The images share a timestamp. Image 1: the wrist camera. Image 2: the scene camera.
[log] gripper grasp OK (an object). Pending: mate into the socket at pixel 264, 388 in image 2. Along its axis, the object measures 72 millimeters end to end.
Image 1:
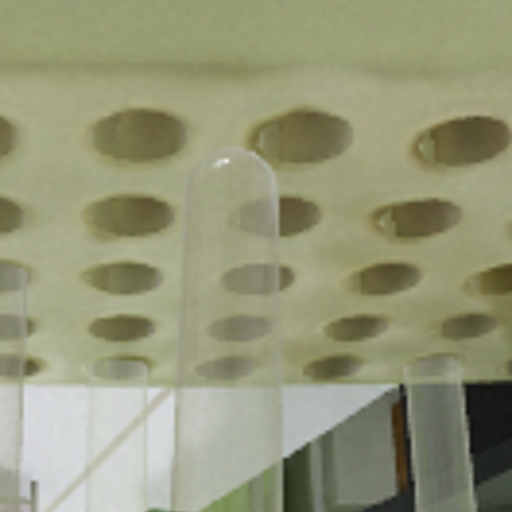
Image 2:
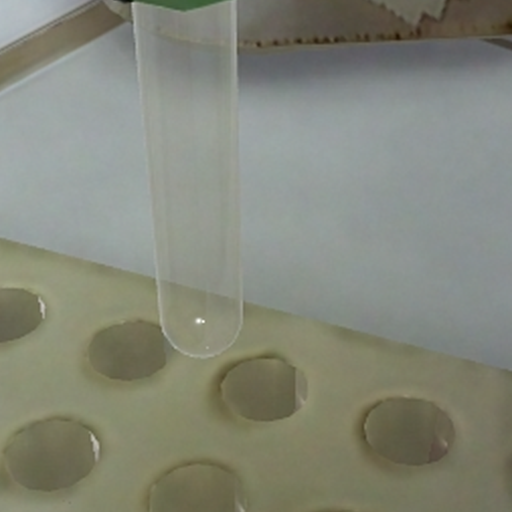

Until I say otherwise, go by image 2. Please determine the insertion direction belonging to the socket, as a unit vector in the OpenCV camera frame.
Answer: [-0.01, 0.65, 0.76]
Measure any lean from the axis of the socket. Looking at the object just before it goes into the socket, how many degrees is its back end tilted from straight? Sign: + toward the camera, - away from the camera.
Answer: -8°
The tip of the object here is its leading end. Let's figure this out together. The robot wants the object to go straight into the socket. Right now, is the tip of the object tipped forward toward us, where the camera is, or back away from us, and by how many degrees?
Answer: Forward toward us, 8 degrees.
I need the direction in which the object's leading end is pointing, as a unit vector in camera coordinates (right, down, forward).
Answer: [0.01, 0.75, 0.66]
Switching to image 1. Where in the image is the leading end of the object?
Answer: [232, 156]
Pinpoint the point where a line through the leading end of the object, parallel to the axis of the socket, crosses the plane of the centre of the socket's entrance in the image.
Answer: [231, 133]
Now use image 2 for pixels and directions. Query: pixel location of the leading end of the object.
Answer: [203, 349]
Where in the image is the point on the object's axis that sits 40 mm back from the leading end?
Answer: [187, 65]
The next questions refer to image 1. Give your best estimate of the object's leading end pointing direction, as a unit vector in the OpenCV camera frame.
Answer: [0.05, -0.82, 0.57]
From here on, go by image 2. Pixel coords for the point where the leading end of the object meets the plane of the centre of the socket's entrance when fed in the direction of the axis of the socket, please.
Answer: [204, 366]
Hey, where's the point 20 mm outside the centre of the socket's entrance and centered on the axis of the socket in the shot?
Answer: [266, 278]
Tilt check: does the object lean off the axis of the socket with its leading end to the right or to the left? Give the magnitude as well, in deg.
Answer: 0°
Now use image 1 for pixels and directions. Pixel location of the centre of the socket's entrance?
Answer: [306, 138]
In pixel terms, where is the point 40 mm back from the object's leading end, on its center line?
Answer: [227, 464]
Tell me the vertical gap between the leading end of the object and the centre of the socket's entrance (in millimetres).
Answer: 3.3 mm
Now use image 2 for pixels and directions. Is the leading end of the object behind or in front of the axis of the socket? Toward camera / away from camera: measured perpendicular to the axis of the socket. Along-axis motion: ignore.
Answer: behind
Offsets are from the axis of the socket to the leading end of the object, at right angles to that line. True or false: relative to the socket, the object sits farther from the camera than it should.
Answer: True
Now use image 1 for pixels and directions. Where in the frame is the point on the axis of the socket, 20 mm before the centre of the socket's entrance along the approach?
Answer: [319, 285]
